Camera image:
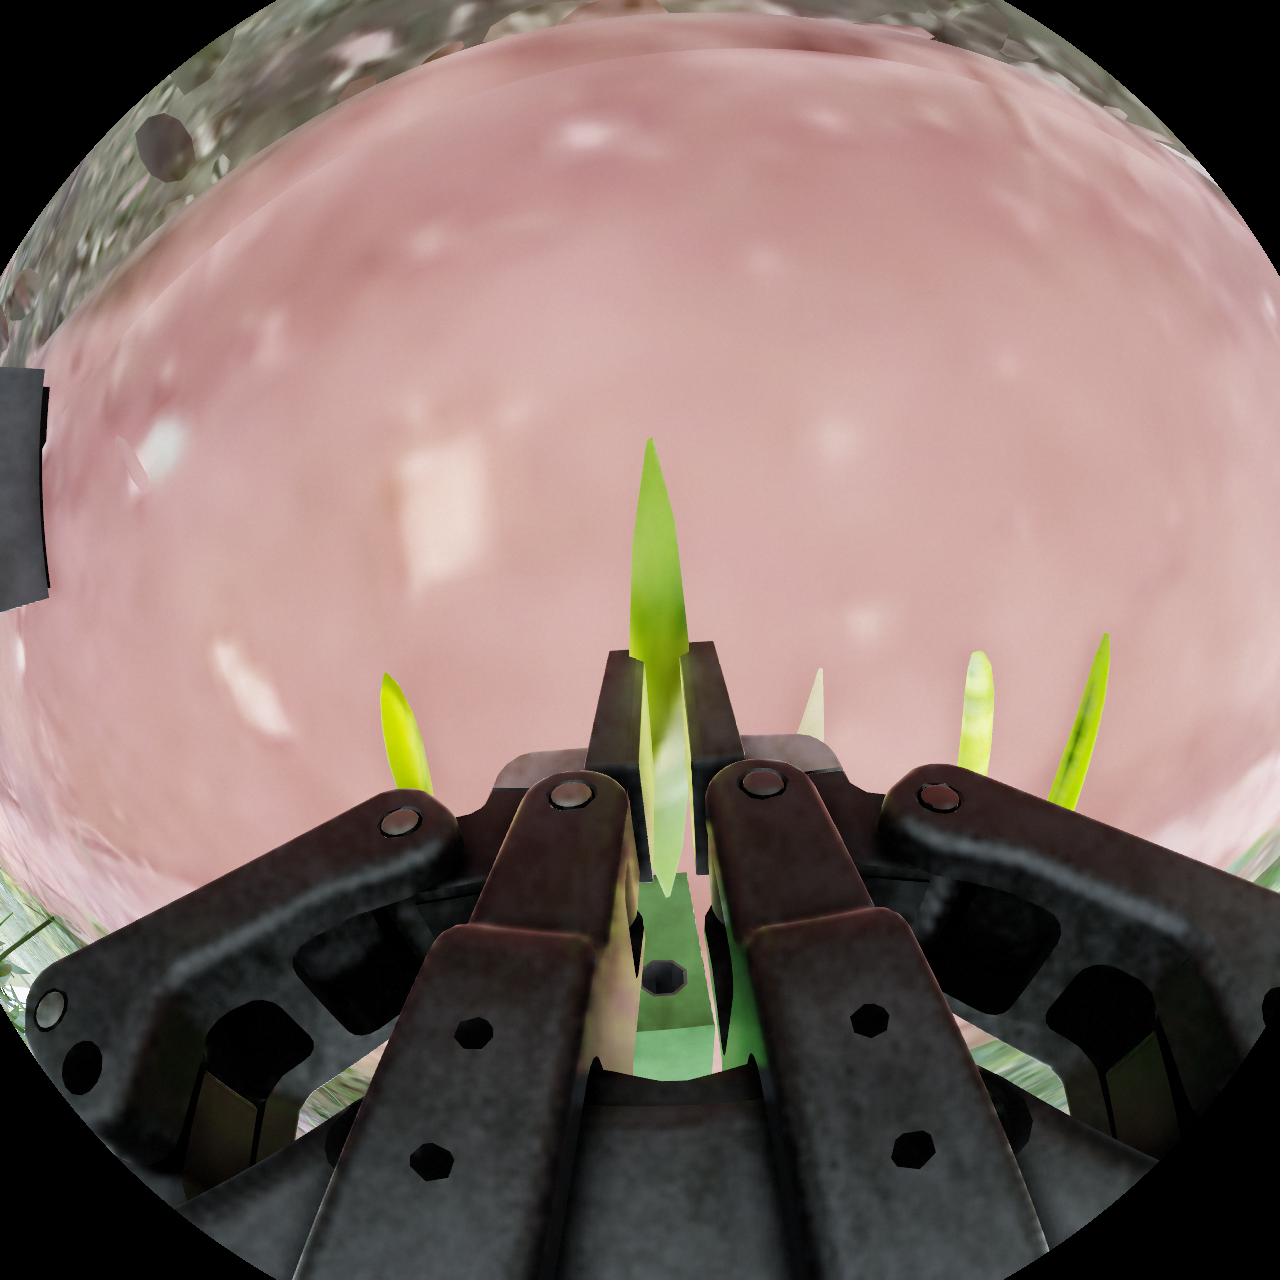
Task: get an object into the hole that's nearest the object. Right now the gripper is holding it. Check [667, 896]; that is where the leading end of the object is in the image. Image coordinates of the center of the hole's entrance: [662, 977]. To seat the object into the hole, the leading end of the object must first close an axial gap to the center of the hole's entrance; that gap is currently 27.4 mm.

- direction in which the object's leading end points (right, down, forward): [0.05, 0.96, 0.28]
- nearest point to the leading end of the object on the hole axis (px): [657, 907]
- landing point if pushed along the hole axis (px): [671, 967]
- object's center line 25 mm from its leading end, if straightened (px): [662, 810]
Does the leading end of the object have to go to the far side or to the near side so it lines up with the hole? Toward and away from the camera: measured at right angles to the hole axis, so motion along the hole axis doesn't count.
near side
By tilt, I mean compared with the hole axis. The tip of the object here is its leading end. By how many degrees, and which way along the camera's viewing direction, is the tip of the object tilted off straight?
1.8° away from the camera
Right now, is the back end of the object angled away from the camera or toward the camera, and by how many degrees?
Toward the camera, 1.8 degrees
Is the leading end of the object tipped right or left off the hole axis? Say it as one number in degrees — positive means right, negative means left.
-0.8
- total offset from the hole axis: 4 mm
